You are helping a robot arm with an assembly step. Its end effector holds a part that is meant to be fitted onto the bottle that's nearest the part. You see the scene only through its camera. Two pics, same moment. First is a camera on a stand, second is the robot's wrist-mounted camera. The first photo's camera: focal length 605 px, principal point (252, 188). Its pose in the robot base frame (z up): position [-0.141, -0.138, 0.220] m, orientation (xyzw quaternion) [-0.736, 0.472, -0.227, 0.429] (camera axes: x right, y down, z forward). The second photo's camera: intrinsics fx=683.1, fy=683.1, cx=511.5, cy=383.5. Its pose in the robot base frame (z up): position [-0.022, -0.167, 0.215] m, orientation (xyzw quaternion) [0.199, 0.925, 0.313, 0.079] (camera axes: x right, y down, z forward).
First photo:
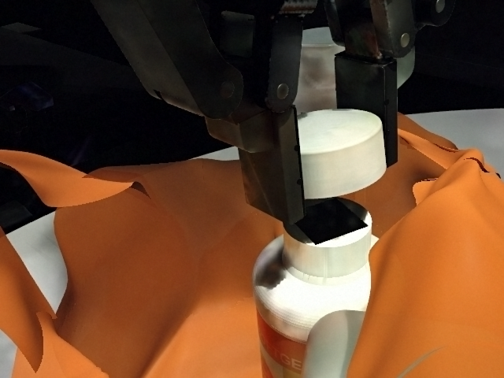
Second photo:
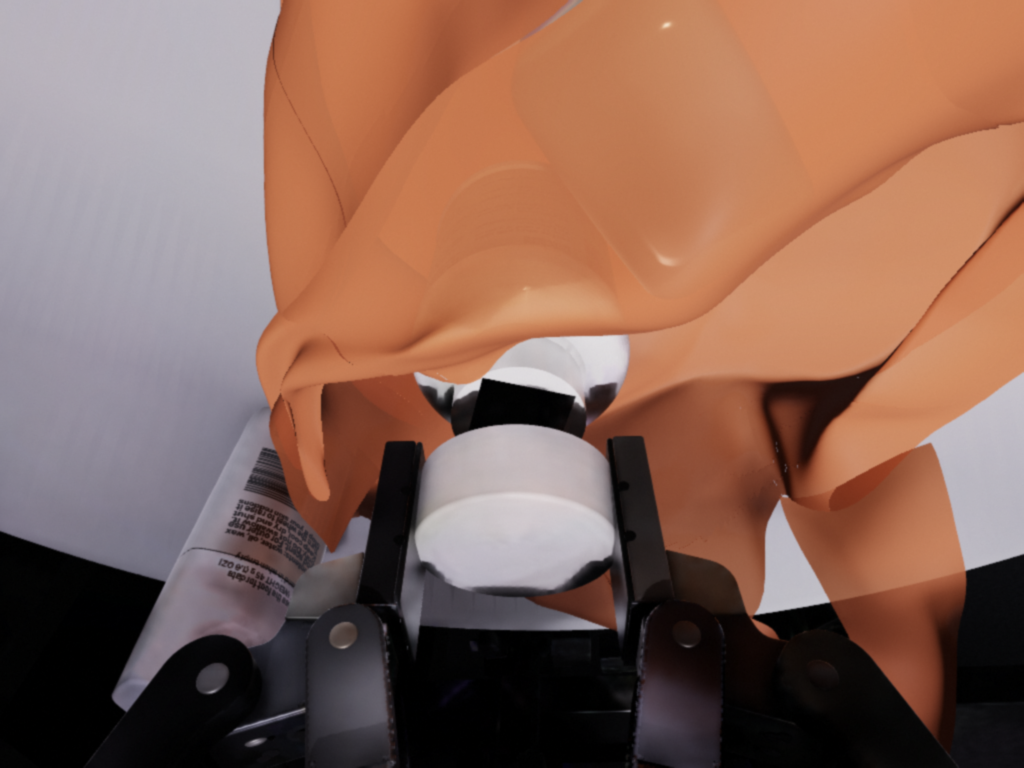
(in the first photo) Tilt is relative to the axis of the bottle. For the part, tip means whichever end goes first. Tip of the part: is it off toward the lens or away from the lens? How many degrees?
Toward the lens, 7°
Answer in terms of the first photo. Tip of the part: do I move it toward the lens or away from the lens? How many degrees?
Away from the lens, 7°
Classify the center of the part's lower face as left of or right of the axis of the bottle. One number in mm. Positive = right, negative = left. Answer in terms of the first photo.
-0.2
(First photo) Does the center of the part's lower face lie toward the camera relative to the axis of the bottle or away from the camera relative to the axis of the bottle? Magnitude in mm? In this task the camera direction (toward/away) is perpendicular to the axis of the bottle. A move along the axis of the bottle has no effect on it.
Away, 0.3 mm
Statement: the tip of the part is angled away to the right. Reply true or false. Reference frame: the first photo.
true
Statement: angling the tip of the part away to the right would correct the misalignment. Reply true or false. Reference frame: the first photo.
false
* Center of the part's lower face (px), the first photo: (326, 171)
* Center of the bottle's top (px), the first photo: (326, 220)
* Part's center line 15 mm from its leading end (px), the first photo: (320, 129)
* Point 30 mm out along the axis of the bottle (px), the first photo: (326, 143)
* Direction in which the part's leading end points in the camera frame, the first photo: [0.18, 0.90, 0.40]
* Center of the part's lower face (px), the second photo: (517, 484)
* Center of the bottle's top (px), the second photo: (518, 421)
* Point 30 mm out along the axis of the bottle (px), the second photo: (516, 524)
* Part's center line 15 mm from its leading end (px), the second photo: (516, 551)
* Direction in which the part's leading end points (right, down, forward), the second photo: [0.02, -0.74, 0.67]
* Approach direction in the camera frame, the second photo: [0.02, -0.61, 0.79]
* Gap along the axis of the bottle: 19.4 mm
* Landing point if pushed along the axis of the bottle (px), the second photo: (518, 422)
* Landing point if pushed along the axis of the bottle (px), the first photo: (326, 219)
